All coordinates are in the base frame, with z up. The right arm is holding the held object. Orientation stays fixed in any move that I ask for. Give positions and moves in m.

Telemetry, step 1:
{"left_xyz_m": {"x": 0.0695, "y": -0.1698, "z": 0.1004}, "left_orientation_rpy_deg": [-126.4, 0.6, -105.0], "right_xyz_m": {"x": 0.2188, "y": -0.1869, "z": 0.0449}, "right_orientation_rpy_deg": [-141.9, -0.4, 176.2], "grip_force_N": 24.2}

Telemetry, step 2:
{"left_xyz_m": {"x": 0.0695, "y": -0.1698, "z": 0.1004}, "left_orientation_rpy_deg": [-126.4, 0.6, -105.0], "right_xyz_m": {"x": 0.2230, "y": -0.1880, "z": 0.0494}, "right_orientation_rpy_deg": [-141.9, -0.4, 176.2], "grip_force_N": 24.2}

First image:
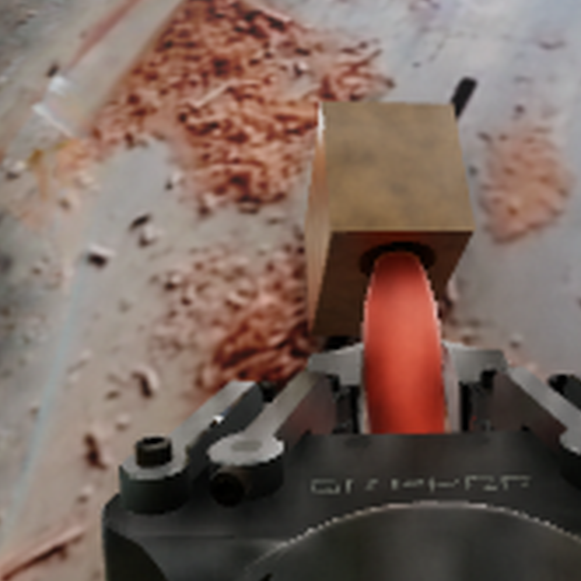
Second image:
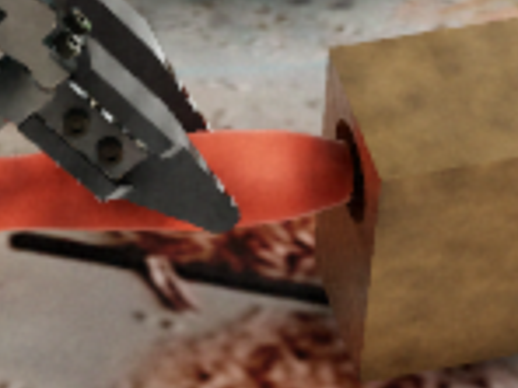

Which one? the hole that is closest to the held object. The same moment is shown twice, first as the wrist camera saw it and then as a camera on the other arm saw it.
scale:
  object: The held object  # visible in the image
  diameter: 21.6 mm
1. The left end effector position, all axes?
{"x": 0.0695, "y": -0.1698, "z": 0.1004}

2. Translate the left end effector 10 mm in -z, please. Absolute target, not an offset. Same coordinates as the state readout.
{"x": 0.0695, "y": -0.1698, "z": 0.0904}

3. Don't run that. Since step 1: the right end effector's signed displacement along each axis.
{"x": 0.0042, "y": -0.0011, "z": 0.0045}
